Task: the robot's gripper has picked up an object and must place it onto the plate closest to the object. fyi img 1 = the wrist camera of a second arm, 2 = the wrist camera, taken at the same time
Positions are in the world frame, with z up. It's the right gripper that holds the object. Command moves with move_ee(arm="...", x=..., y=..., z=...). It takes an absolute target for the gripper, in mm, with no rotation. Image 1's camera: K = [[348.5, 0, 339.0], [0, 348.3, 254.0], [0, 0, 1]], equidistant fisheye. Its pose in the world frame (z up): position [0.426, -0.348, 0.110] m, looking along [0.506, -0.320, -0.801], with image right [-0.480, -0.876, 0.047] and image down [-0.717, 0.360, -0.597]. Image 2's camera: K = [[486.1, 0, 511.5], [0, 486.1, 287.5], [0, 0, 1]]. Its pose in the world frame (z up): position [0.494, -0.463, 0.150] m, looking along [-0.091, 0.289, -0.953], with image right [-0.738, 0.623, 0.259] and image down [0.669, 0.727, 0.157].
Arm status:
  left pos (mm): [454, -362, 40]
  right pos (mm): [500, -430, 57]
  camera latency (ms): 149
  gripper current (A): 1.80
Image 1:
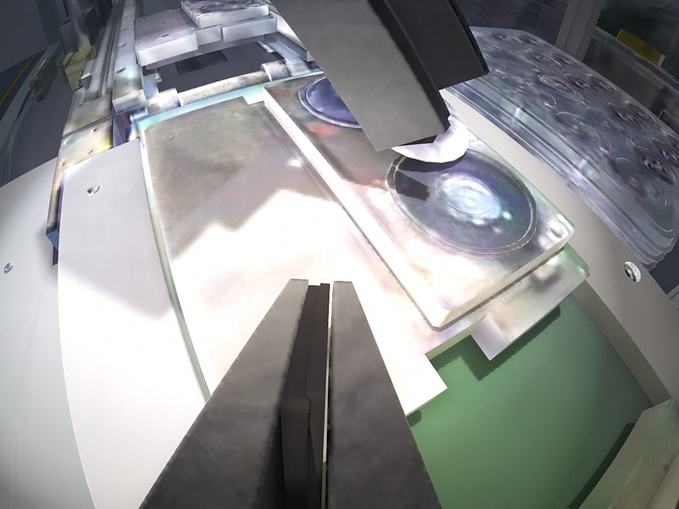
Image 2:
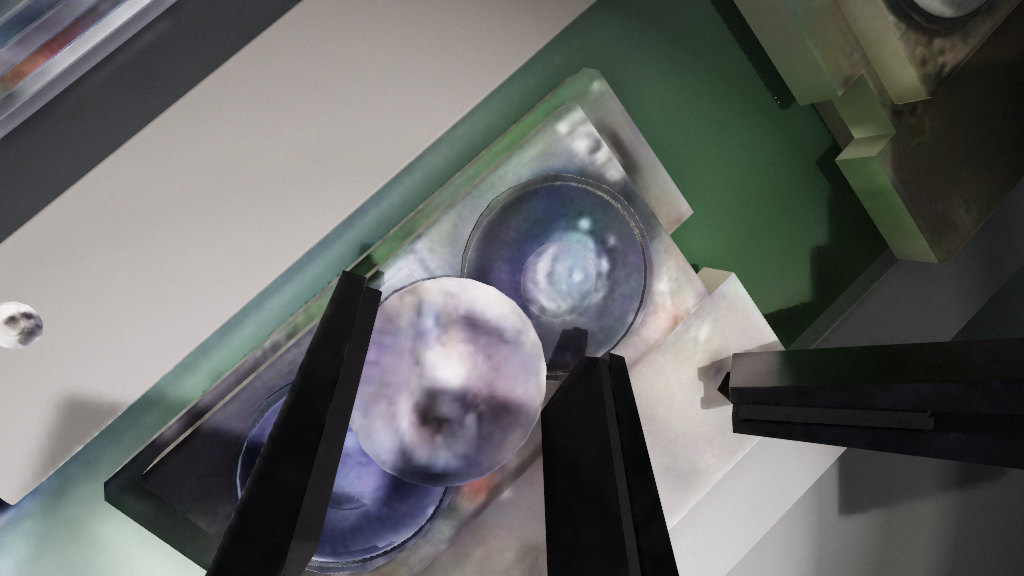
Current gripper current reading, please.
1.80 A

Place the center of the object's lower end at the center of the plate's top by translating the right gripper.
move_ee(arm="right", x=499, y=-426, z=49)
